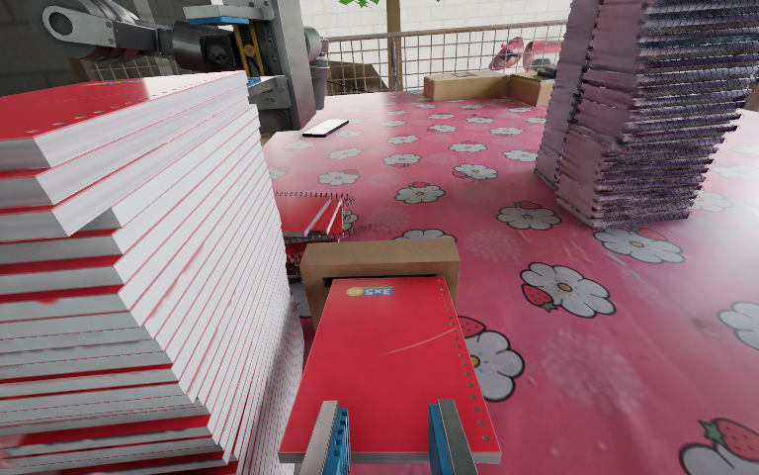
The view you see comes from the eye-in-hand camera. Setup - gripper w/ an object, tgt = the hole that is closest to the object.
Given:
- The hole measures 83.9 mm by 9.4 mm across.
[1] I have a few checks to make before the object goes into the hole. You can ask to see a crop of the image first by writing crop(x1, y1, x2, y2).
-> crop(250, 185, 540, 475)
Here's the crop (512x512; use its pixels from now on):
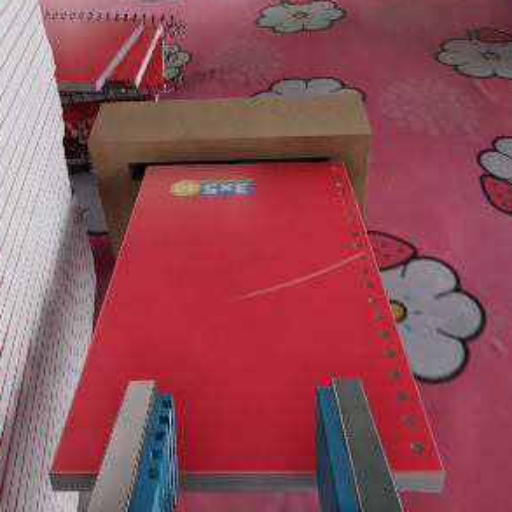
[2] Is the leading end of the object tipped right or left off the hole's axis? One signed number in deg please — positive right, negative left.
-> 0
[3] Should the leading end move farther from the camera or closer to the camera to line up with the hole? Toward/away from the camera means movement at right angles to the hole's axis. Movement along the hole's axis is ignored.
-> farther
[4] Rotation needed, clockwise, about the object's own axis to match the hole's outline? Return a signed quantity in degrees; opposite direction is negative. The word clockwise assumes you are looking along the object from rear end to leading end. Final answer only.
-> -1
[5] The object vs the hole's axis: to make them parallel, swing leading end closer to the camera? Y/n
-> yes
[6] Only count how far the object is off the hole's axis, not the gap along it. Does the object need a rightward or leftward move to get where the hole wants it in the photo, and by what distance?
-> Leftward, 6.7 mm
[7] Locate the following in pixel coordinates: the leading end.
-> (244, 169)
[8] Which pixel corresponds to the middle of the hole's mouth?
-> (228, 168)
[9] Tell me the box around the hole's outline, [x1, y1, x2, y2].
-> [127, 156, 330, 180]
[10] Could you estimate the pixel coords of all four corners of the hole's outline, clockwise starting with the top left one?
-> (127, 163), (330, 156), (329, 174), (131, 180)
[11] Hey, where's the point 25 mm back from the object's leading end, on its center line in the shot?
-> (244, 203)
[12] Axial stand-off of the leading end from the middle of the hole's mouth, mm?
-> 3.2 mm
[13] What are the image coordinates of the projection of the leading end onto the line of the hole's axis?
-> (228, 173)
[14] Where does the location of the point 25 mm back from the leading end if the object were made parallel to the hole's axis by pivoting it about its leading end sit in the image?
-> (244, 212)
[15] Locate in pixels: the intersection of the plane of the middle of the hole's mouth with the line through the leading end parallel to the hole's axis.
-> (244, 165)
